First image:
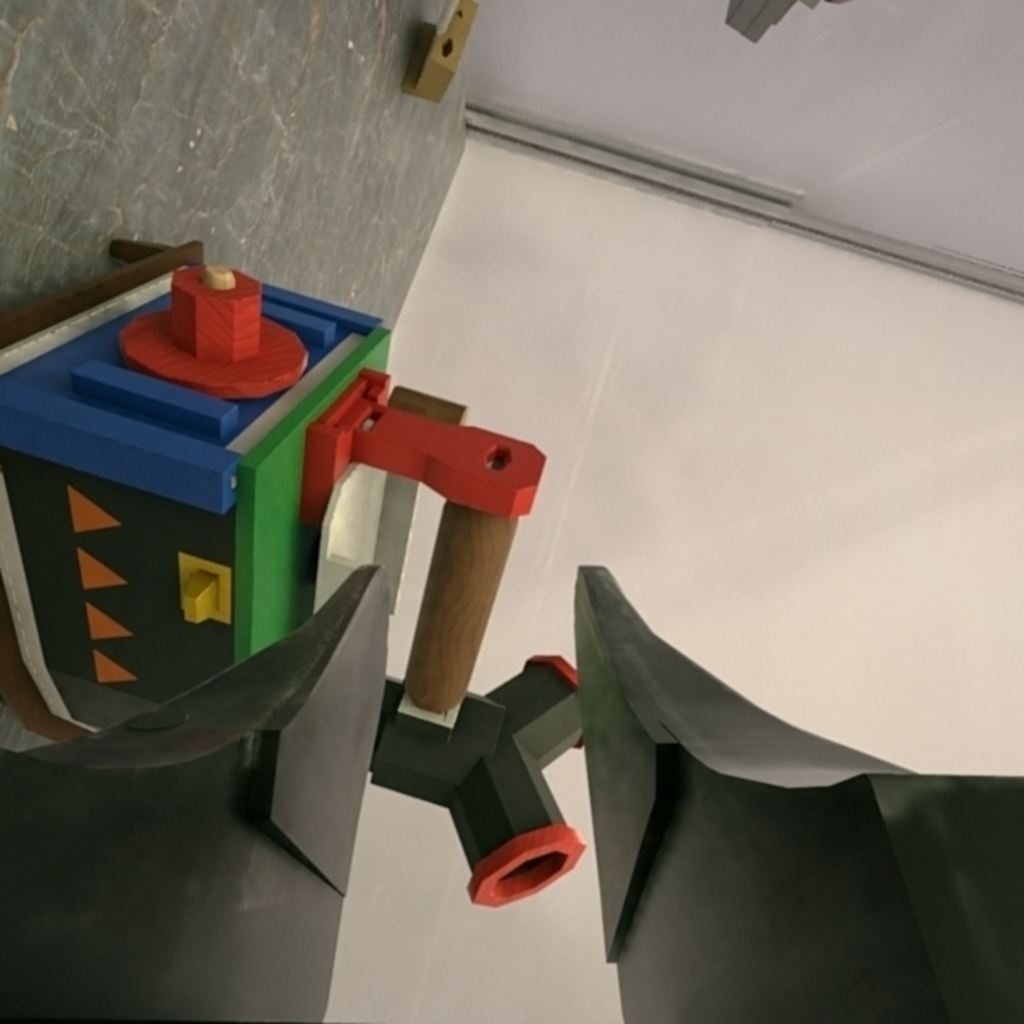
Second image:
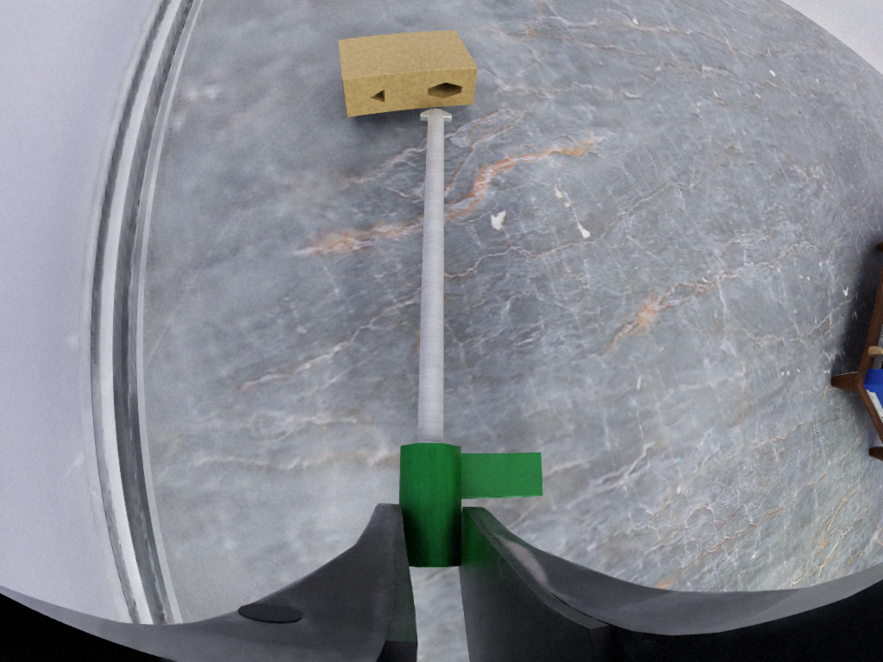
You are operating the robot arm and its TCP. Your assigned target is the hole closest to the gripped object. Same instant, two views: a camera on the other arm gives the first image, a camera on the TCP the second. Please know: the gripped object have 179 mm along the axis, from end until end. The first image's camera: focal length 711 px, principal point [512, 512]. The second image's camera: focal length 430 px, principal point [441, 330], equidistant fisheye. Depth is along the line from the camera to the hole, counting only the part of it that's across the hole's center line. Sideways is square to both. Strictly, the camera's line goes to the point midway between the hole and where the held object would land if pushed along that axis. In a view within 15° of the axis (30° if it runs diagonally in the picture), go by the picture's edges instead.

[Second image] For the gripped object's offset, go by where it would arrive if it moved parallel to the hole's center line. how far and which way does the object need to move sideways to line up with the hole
7 mm right
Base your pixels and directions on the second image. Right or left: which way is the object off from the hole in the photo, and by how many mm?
Left, 7 mm
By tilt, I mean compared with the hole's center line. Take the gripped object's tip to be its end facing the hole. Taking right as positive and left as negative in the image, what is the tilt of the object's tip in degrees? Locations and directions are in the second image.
12°
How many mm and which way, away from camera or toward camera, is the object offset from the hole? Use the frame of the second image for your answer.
7 mm away from the camera.
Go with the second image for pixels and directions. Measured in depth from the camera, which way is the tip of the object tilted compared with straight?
Away from the camera
